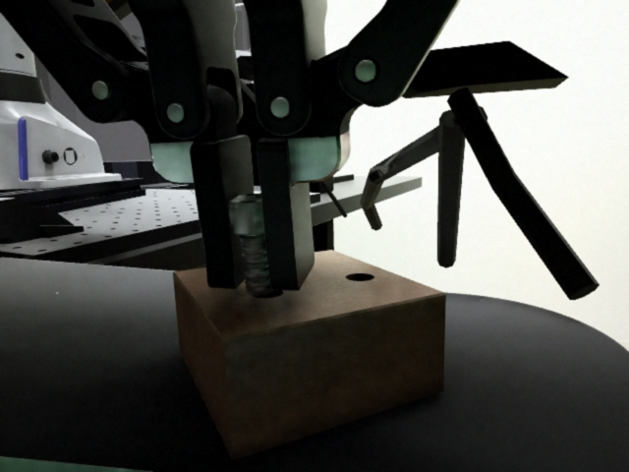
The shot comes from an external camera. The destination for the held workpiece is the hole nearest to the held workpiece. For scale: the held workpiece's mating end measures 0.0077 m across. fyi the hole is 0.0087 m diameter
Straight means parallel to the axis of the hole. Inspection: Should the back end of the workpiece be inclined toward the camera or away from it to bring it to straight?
The back end should be inclined 6° away from the camera.
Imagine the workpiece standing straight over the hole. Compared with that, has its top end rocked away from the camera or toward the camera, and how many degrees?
Toward the camera, 6 degrees.
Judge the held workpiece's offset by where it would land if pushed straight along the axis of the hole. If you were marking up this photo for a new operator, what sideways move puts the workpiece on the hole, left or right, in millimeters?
Right, 1.9 mm
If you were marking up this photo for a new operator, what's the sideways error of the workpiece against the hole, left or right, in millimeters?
Left, 1.9 mm
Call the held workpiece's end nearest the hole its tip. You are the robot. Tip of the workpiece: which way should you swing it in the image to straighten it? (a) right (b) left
b
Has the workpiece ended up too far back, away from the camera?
No
